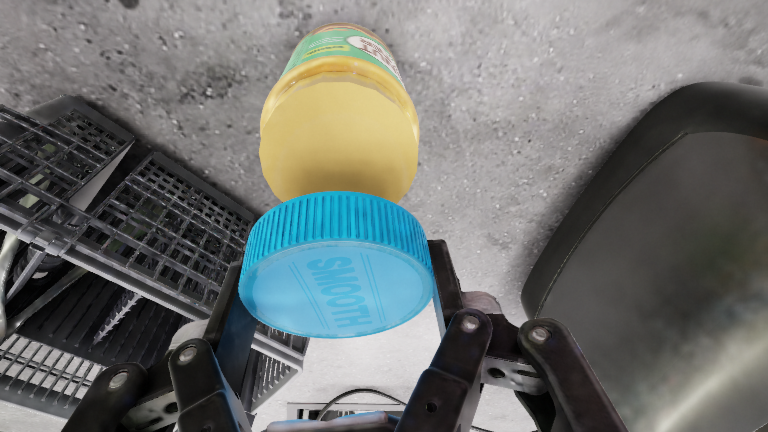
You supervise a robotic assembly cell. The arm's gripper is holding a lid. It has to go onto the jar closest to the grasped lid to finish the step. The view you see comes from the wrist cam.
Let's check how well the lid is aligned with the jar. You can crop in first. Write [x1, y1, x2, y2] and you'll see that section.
[100, 30, 450, 380]
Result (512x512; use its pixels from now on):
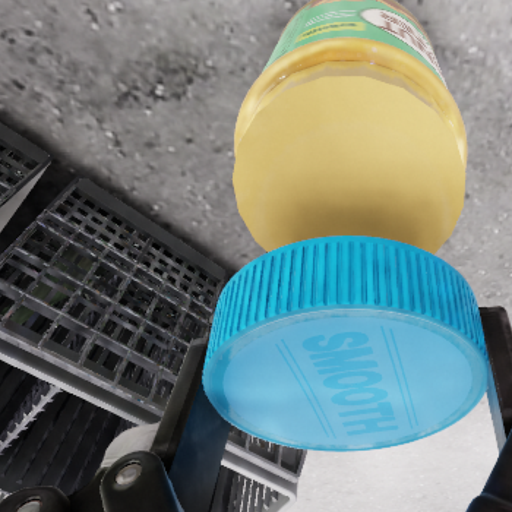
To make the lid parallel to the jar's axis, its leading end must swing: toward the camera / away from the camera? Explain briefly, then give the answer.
If it were straight, the lid would be seen about 40° from end-on
It's seen about 54° from end-on
Its rear end leans 54 - 40 = 14° away from the camera, so its leading end points toward the camera
Answer: Away
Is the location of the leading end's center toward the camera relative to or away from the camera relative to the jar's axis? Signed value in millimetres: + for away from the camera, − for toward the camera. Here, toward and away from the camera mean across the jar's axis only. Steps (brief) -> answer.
Leading end at (350, 326), jar at (351, 192)
Gap along the axis ≈ 26.2 mm
Pushed straight on, it lands at (352, 272)
Its miss has a component of 79.7 px away from the camera
Scale that way ≈ 2.84 px/mm
Offset = 79.7 / 2.84 = 28.1 mm
Answer: +28.1
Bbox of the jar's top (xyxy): [231, 75, 465, 286]
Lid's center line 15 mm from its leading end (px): (350, 373)
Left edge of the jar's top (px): (231, 186)
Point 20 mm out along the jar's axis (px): (349, 228)
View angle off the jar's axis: 27°
